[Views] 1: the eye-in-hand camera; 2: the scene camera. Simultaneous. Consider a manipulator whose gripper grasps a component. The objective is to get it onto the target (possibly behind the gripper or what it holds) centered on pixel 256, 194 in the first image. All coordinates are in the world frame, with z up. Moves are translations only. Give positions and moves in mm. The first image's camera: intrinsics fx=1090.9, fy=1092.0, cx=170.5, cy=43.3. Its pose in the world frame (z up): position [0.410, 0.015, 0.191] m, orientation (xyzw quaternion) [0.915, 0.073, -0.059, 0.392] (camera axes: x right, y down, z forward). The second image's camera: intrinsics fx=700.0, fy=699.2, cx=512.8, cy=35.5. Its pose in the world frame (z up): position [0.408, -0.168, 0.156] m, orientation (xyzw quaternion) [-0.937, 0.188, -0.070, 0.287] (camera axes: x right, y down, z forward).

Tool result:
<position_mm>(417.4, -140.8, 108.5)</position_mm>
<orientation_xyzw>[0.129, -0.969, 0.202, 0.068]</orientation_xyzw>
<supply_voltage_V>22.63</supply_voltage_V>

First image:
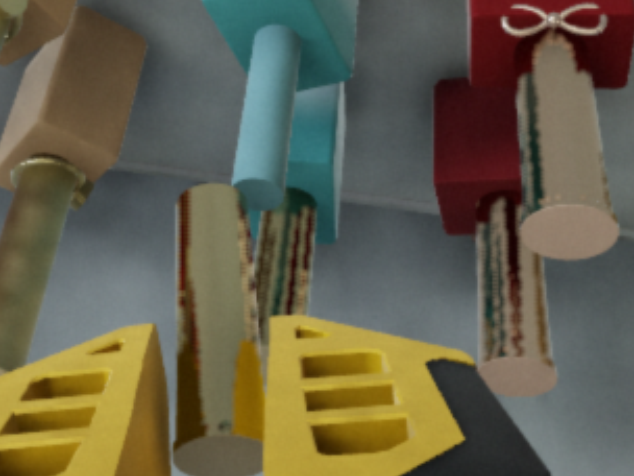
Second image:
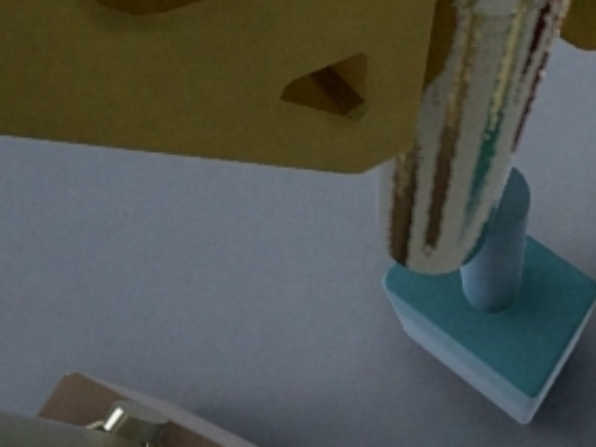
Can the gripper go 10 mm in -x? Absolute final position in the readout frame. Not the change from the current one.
(407.4, -140.8, 108.5)
